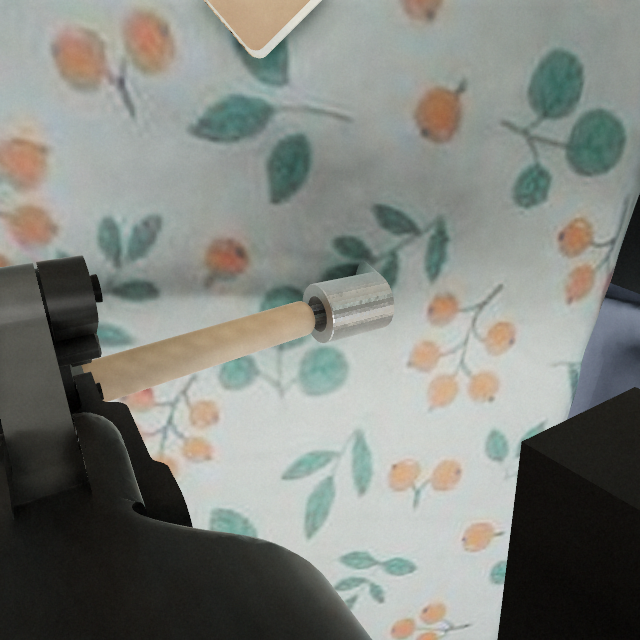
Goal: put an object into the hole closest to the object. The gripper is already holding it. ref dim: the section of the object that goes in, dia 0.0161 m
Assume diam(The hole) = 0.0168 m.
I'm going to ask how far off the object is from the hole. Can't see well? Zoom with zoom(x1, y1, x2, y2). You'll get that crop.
zoom(190, 230, 330, 370)
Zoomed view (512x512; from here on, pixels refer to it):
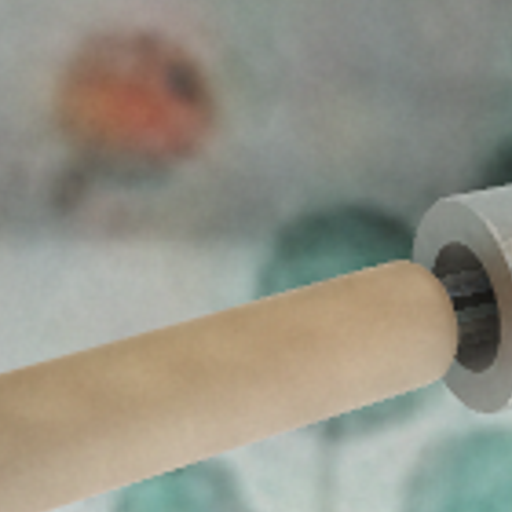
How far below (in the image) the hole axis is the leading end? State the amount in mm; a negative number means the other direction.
0.1
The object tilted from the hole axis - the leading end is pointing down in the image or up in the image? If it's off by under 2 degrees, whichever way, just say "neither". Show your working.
Leading end at (437, 314)
50 mm back along its center line: (83, 424)
If it were straight, that would be at (60, 403)
The difference has a component of 25.0 px down in the image
At about 8.8 px/mm, that's 25.0 / 8.8 = 2.8 mm
Its rear end leans asin(2.8 / 50) = 3° that way, so its leading end points up in the image
Answer: Up
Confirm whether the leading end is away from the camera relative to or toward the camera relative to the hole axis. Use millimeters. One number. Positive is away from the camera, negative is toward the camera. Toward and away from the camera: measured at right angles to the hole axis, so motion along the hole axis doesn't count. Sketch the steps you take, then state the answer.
Leading end at (437, 314), hole at (465, 307)
Gap along the axis ≈ 2.1 mm
Pushed straight in, it lands at (451, 311)
Its miss has a component of 14.4 px away from the camera
Scale that way ≈ 3.69 px/mm
Offset = 14.4 / 3.69 = 3.9 mm
Answer: 3.9
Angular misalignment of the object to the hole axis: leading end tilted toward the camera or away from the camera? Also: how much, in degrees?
Away, 6 degrees
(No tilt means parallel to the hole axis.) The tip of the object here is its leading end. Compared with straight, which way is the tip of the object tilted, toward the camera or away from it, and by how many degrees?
Away from the camera, 6°
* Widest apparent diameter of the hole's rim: 133 px
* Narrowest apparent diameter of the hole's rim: 63 px
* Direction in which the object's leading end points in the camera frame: [0.78, -0.25, 0.57]
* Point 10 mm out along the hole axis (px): (395, 323)
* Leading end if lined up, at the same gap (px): (450, 310)
